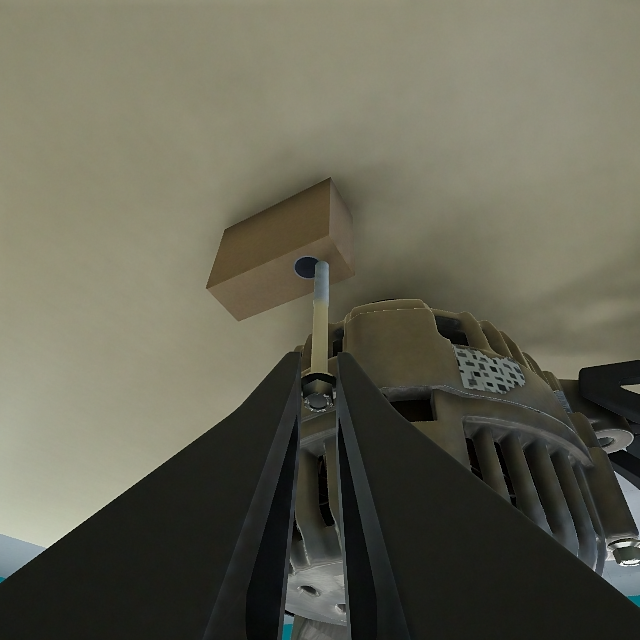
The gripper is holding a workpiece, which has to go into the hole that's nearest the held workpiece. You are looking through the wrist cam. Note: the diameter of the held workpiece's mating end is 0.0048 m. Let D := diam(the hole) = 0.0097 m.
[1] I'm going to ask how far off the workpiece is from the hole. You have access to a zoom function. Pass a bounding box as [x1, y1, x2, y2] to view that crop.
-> [270, 230, 400, 360]
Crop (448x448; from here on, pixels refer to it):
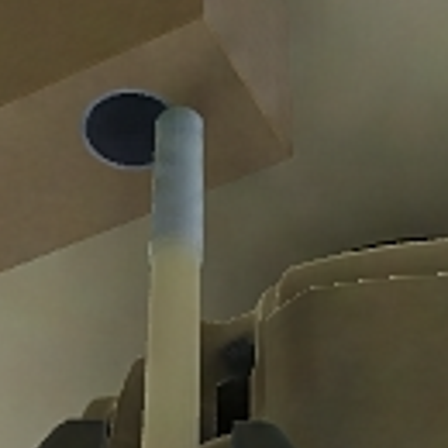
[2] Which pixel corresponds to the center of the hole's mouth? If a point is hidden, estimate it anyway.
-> (131, 130)
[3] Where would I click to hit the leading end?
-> (179, 123)
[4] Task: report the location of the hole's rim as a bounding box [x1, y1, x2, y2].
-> [85, 92, 178, 166]
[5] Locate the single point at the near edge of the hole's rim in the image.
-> (133, 92)
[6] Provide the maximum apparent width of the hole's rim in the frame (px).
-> 94
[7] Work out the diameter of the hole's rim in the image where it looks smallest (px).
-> 73
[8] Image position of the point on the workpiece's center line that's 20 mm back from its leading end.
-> (176, 233)
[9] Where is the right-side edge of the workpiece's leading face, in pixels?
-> (202, 124)
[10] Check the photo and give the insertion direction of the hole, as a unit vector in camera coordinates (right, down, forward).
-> [0.03, -0.71, 0.70]
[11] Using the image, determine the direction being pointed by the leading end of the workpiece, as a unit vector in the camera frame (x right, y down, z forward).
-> [0.02, -0.61, 0.79]
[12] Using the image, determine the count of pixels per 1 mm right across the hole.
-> 9.6
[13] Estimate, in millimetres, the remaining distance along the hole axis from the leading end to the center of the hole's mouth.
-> 1.4 mm
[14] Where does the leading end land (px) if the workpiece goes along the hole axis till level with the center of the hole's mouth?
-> (179, 114)
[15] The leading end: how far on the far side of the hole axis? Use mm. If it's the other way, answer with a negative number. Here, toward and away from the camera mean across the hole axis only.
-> -2.4
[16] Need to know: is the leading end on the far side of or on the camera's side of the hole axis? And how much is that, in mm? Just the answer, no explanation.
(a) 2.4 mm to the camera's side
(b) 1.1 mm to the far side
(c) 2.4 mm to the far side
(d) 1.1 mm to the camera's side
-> a
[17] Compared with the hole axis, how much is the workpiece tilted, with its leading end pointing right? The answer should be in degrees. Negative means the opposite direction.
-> 0
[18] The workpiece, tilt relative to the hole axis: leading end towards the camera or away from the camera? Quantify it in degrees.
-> 8 degrees away
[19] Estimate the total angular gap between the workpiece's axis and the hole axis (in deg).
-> 8
